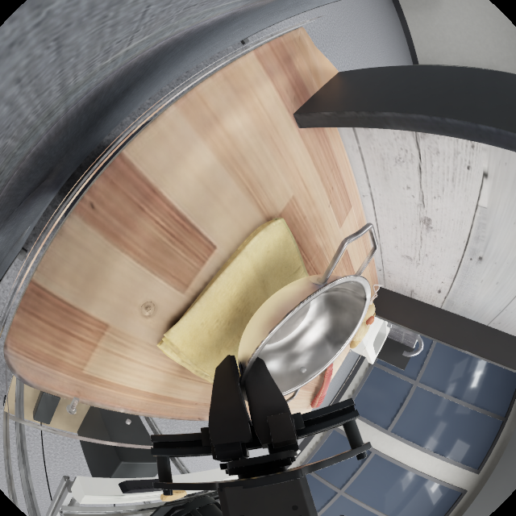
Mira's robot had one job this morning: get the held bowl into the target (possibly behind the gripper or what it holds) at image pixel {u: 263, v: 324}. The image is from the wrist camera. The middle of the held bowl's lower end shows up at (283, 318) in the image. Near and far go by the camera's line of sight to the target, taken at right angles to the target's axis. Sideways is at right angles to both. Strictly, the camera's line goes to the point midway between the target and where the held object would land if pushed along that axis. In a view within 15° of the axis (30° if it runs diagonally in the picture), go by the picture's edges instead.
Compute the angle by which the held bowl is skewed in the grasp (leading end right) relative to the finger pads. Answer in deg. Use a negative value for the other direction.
-21

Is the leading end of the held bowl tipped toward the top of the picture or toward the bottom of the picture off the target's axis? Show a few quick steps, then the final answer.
Leading end at (283, 318)
30 mm back along its center line: (313, 349)
If it were straight, that would be at (321, 338)
The difference has a component of 13.2 px toward the bottom of the picture
At about 1.73 px/mm, that's 13.2 / 1.73 = 7.6 mm
Its tail end leans asin(7.6 / 30) = 15° that way, so its leading end points toward the top of the picture
Answer: up

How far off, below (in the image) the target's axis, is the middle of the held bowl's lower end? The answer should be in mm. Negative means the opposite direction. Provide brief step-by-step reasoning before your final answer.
Leading end at (283, 318), target at (263, 324)
Gap along the axis ≈ 10.1 mm
Pushed straight in, it lands at (271, 311)
Its miss has a component of 15.3 px toward the top of the picture
Scale that way ≈ 1.5 px/mm
Offset = 15.3 / 1.5 = 10.2 mm
Answer: -10.2

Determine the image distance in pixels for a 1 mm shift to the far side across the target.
0.9
